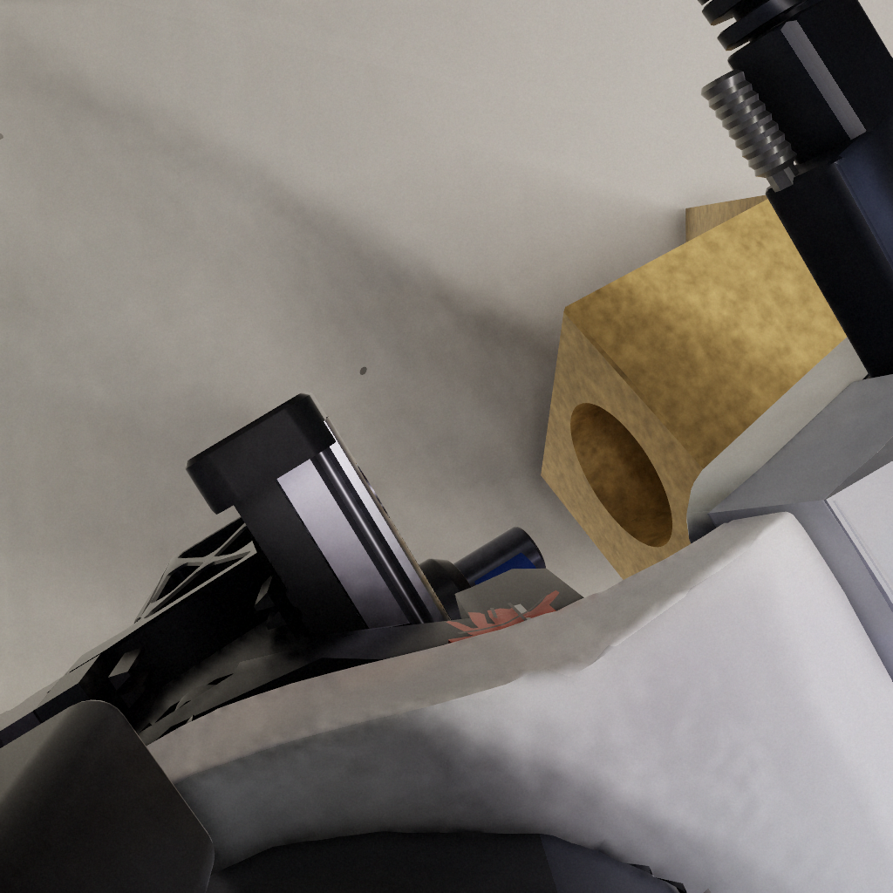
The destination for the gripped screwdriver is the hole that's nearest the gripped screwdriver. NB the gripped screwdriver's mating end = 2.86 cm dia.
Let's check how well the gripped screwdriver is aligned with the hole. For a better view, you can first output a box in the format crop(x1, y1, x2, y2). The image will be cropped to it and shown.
crop(440, 340, 770, 670)
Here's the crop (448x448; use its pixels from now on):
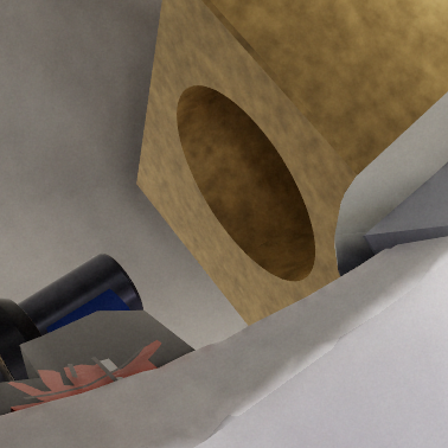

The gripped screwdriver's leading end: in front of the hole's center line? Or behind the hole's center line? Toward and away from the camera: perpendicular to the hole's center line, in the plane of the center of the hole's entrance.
behind

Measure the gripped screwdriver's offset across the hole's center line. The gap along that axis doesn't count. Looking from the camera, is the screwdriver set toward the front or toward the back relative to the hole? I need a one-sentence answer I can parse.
It is set toward the back.

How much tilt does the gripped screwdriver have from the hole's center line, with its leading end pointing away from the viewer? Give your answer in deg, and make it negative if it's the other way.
1

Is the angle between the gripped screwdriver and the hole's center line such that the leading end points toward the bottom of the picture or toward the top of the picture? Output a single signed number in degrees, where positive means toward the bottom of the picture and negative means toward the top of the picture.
-1

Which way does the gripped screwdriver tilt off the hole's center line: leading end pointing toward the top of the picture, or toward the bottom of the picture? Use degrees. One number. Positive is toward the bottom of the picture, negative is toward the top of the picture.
-1
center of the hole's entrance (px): (242, 184)
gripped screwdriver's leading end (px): (121, 284)
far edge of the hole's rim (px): (208, 206)
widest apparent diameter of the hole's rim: 223 px
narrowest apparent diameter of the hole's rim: 87 px
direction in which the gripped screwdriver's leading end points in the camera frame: [0.84, -0.48, 0.27]
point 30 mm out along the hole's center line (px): (60, 293)
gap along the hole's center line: 22 mm
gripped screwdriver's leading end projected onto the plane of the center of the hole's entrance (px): (251, 206)
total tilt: 1 degree
